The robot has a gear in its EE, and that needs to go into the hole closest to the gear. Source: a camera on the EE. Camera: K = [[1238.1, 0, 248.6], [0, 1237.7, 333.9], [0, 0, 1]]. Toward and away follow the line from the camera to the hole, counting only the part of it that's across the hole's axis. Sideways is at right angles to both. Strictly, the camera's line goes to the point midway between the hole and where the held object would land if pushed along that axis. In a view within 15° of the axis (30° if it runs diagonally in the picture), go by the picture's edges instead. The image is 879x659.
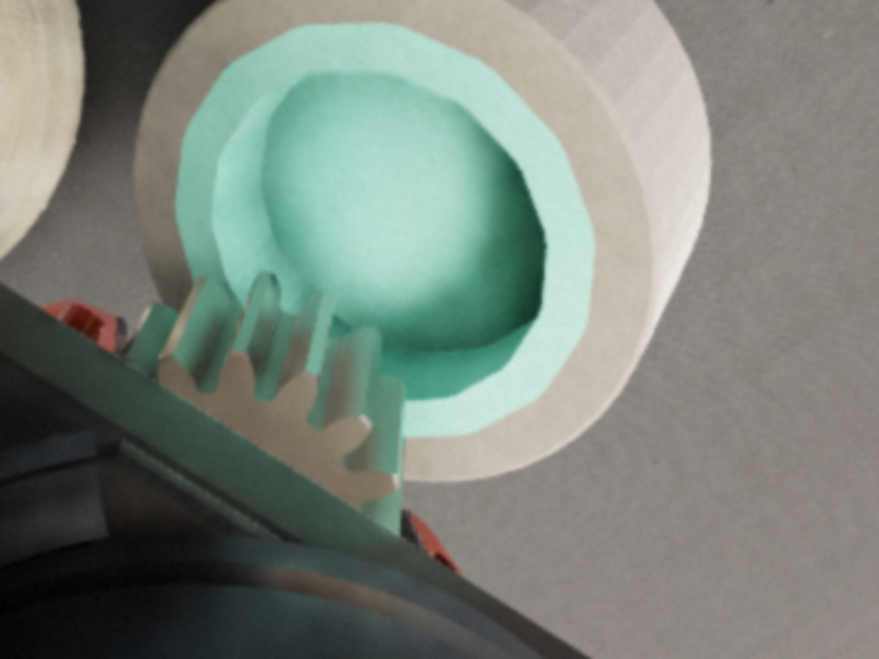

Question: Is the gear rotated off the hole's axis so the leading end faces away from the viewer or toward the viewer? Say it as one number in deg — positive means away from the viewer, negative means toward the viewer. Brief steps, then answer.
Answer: Leading end at (257, 408)
10 mm back along its center line: (247, 443)
If it were straight, that would be at (223, 444)
The difference has a component of 14.0 px toward the viewer
At about 5.31 px/mm, that's 14.0 / 5.31 = 2.6 mm
Its back end leans asin(2.6 / 10) = 15° that way, so its leading end points away from the viewer
Answer: 15

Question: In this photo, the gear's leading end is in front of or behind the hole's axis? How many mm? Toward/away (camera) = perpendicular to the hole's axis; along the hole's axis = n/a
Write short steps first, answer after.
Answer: Leading end at (257, 408), hole at (369, 245)
Gap along the axis ≈ 9.7 mm
Pushed straight in, it lands at (287, 375)
Its miss has a component of 150.7 px away from the viewer
Scale that way ≈ 5.67 px/mm
Offset = 150.7 / 5.67 = 26.6 mm
Answer: 26.6 mm behind
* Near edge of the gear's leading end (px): (347, 301)
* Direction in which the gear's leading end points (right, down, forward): [0.14, -0.42, 0.90]
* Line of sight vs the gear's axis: 30 degrees
